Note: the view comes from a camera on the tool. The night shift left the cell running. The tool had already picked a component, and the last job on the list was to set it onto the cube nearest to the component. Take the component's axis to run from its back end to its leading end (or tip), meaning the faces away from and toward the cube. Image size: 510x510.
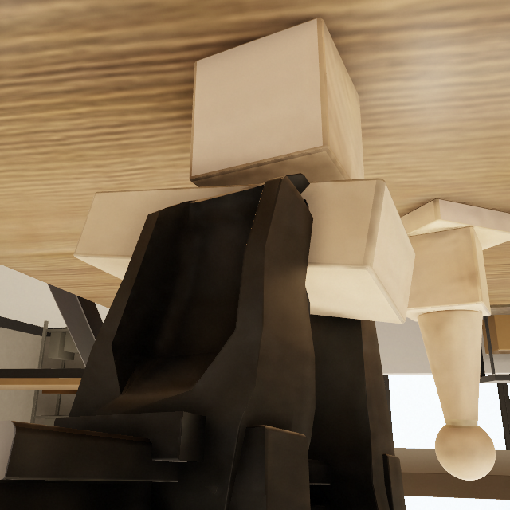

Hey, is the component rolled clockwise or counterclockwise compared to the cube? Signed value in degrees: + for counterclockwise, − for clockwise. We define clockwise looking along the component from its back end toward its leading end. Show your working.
Across its leading end, its midline runs from x=138, y=221 to x=404, y=220
Matched to the cube, that would run from x=135, y=219 to x=405, y=223
So it's rolled about 2° counterclockwise
So: 2

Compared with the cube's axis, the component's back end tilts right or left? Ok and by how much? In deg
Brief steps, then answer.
Leading end at x=250, y=221
10 mm back along its center line: x=238, y=267
If it were straight, that would be at x=249, y=269
The difference has a component of 11.2 px left
At about 5.18 px/mm, that's 11.2 / 5.18 = 2.2 mm
Its back end leans asin(2.2 / 10) = 13° that way, so its leading end points right
So: 13° left

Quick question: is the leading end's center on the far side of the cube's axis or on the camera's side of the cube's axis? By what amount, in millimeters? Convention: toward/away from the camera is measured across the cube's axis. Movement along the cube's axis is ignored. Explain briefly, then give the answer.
Leading end at x=250, y=221, cube at x=282, y=194
Gap along the axis ≈ 8.7 mm
Pushed straight on, it lands at x=250, y=181
Its miss has a component of 13.2 px towards the camera
Scale that way ≈ 2.04 px/mm
Offset = 13.2 / 2.04 = 6.5 mm
So: 6.5 mm to the camera's side

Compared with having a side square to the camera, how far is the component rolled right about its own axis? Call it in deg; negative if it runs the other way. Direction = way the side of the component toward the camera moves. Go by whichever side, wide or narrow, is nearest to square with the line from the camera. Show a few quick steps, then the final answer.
Across its leading end, its midline runs from x=138, y=221 to x=404, y=220
Square to the camera, that would run from x=101, y=183 to x=395, y=258
So it's rolled about 34° left
So: -34

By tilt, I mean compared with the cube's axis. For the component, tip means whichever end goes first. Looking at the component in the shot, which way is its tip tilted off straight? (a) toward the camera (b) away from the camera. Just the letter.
b

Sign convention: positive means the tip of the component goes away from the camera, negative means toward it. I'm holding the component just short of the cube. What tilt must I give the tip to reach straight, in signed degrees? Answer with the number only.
-2

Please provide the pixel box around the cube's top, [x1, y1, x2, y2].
[184, 147, 368, 226]

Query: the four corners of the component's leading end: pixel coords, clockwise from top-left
x=93, y=191, x=383, y=176, x=419, y=253, x=174, y=246

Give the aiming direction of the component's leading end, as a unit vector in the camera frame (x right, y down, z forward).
[0.22, -0.92, 0.32]

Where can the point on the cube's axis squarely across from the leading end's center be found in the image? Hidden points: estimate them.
x=282, y=232
